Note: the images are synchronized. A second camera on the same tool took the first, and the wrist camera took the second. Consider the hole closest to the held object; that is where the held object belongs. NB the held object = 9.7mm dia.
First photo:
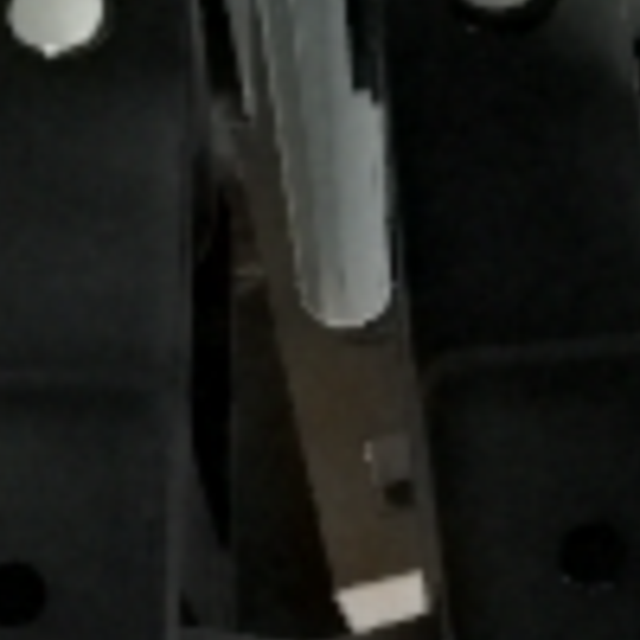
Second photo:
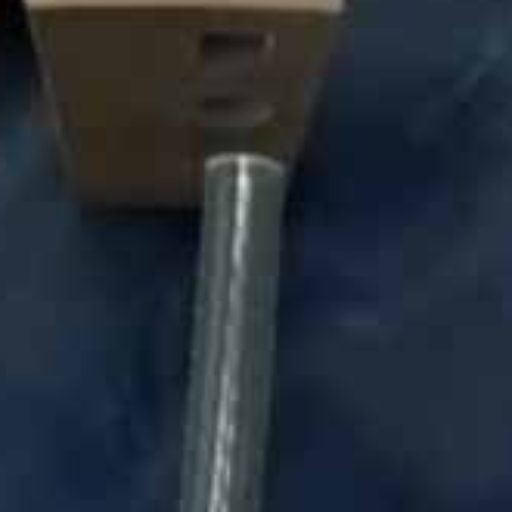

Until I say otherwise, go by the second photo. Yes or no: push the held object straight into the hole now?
No. Tilt the held object's back end 4 deg to the right, pivoting on its leading end. Move the held object 2 mm to the left and 2 mm further from the camera. Then guide it straight in.
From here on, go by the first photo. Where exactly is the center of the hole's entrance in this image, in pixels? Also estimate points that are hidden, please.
[366, 289]
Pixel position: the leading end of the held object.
[345, 283]
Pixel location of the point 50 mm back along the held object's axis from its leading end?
[324, 69]
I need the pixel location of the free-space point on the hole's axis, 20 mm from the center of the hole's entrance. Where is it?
[346, 218]
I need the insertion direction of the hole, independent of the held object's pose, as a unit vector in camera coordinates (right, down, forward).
[0.01, 0.44, 0.90]
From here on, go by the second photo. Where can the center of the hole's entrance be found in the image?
[227, 112]
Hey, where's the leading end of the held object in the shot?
[245, 167]
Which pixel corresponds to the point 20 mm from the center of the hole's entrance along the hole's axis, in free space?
[230, 254]
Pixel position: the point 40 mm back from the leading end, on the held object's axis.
[223, 469]
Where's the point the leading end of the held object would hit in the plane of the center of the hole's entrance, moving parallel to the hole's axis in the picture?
[243, 106]
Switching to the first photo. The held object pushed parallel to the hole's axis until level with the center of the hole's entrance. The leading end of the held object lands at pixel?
[354, 312]
